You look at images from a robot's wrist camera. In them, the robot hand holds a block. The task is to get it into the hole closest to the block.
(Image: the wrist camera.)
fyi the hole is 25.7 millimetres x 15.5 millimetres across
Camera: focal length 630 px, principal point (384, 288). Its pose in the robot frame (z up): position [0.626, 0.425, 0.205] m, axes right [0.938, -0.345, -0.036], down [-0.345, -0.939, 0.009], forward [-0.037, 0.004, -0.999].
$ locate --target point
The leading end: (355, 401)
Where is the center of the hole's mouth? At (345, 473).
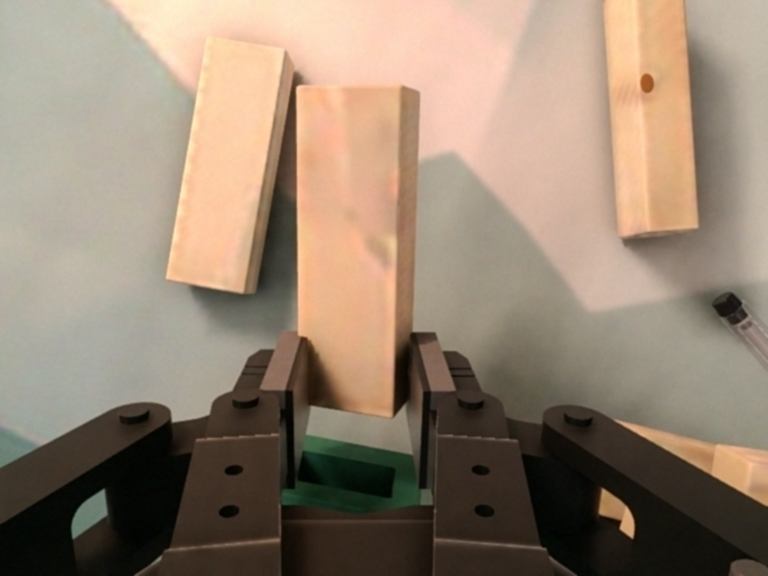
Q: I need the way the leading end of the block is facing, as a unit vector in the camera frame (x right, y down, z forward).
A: [-0.02, 0.98, 0.21]

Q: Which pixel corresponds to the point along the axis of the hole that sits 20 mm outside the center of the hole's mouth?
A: (357, 401)

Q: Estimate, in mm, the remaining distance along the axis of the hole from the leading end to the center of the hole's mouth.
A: 20.1 mm

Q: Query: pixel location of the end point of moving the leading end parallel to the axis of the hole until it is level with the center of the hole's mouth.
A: (343, 473)

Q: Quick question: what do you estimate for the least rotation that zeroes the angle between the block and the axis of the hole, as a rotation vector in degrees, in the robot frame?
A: [1, 1, -8]

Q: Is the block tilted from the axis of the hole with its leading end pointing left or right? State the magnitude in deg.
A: 8° right

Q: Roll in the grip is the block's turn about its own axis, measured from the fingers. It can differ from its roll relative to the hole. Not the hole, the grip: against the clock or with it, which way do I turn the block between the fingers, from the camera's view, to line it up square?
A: against

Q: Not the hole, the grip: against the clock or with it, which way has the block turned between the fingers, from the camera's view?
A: with

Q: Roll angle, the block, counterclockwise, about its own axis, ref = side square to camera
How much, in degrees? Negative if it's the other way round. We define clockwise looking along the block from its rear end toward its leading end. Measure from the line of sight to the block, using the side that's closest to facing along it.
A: -21

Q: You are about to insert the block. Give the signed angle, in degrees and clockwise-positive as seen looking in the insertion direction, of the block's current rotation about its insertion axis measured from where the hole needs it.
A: +15°

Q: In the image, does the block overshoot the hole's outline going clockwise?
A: Yes.

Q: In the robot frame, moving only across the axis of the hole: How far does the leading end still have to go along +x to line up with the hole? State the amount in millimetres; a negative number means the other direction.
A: 0.4

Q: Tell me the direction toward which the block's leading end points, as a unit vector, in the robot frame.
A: [-0.36, -0.91, -0.20]

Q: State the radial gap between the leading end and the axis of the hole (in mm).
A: 0.5
